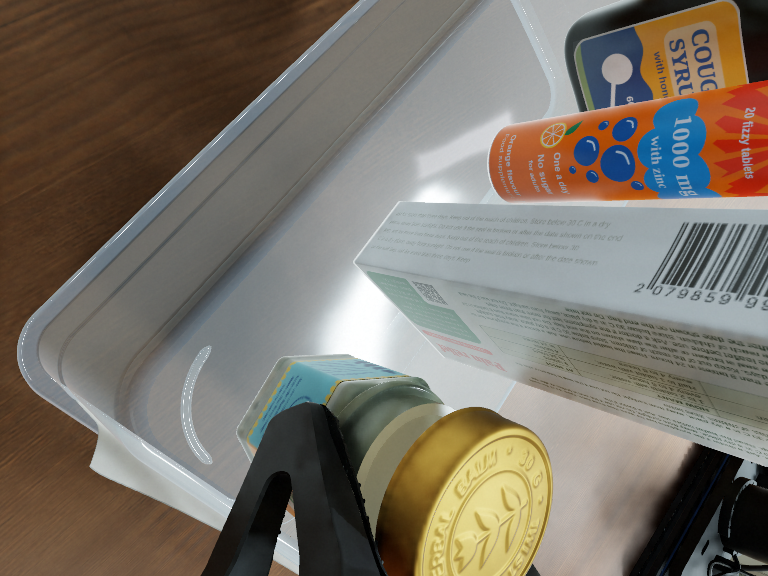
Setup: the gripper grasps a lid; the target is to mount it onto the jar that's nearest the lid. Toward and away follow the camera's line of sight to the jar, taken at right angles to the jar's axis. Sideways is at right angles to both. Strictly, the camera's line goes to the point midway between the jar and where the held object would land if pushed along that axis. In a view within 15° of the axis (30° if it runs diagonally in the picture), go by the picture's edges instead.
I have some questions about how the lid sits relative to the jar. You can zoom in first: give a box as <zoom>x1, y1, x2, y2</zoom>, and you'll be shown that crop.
<zoom>310, 246, 640, 576</zoom>
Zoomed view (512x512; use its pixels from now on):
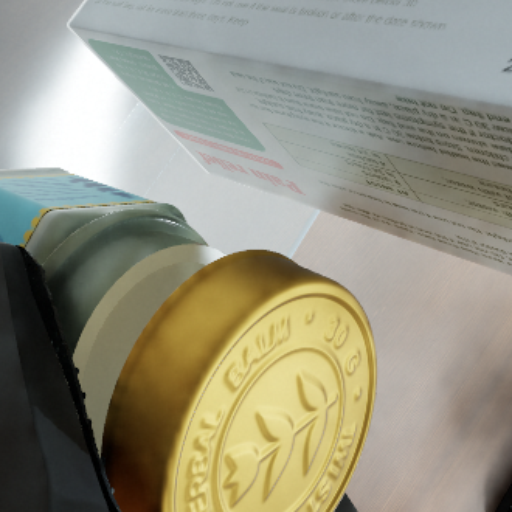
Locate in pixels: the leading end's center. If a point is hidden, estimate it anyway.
(221, 399)
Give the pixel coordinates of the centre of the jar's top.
(171, 370)
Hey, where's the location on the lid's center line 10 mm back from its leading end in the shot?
(281, 436)
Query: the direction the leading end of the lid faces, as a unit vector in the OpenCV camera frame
[-0.63, -0.15, 0.76]
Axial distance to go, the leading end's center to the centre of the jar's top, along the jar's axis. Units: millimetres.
9.8 mm
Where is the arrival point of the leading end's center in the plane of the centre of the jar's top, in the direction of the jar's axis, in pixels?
(171, 371)
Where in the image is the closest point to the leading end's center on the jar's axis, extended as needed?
(221, 399)
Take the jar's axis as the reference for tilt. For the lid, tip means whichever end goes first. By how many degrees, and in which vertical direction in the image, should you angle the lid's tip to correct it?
1.5° down
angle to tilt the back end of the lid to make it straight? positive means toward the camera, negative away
+3.3°
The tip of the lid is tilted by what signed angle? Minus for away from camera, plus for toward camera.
+3.3°
